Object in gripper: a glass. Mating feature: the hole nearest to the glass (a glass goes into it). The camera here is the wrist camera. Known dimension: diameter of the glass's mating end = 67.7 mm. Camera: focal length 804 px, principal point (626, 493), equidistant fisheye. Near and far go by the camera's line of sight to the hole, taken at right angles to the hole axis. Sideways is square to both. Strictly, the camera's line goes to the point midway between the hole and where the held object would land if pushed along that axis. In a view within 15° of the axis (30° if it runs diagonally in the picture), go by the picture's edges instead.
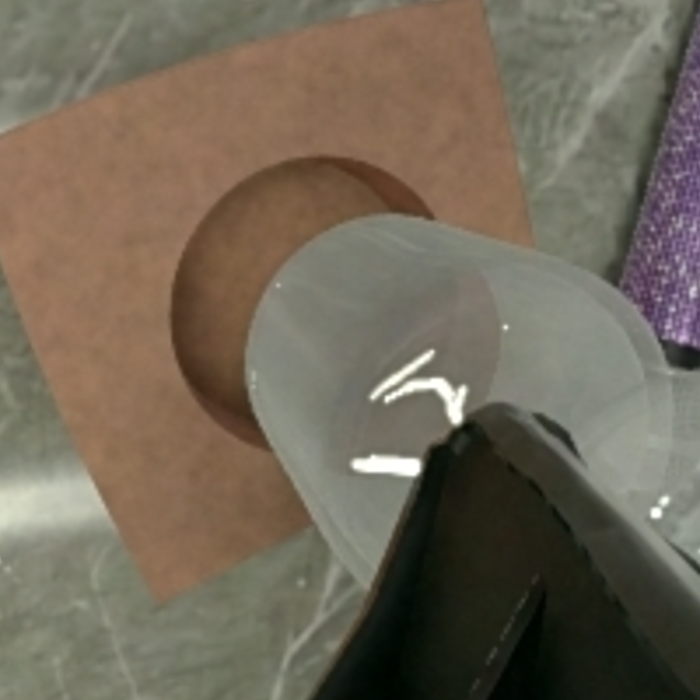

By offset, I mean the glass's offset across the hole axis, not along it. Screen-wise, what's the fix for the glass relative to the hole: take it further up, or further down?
Take it further up on the screen.
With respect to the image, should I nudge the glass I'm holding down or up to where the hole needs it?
up
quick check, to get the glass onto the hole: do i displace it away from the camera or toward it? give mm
toward the camera, 19 mm
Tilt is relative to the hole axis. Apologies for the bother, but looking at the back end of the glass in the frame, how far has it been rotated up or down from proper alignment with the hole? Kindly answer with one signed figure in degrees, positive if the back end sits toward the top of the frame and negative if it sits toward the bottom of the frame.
-3.5°
